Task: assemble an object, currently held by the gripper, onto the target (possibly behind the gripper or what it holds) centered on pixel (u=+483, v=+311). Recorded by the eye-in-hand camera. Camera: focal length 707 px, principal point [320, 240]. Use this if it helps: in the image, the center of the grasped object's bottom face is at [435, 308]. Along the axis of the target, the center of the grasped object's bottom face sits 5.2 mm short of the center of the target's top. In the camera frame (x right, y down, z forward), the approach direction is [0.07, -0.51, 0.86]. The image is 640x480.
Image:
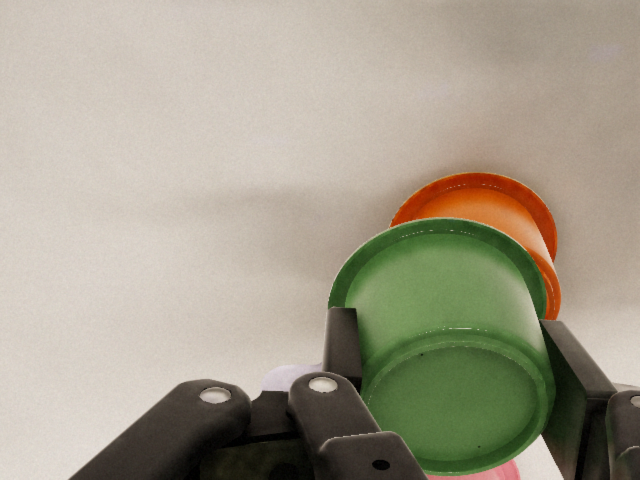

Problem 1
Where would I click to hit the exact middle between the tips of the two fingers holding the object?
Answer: [438, 347]

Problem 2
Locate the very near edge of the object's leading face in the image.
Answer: [417, 217]

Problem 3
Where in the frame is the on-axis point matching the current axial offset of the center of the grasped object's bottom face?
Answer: [486, 323]

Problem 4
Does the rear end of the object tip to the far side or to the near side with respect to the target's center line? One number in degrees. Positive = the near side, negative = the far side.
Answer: -1

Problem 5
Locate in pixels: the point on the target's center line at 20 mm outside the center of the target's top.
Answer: [494, 361]

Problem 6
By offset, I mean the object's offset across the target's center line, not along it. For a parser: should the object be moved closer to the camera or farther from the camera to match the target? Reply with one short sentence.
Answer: It should be moved farther from the camera.

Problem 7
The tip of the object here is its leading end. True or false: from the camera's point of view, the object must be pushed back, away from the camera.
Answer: True

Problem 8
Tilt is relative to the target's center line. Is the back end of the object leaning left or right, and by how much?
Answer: Right, 2°

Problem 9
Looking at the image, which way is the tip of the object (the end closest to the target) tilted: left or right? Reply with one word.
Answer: left

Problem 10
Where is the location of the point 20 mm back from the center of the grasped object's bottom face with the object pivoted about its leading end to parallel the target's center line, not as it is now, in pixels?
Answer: [441, 359]

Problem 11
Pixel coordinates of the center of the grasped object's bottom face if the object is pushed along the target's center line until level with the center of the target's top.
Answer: [433, 296]

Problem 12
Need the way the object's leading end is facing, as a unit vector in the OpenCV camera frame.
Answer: [0.03, -0.52, 0.85]

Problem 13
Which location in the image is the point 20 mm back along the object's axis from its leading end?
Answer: [444, 360]

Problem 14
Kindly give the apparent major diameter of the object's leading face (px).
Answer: 217

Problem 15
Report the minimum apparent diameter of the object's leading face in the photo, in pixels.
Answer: 172
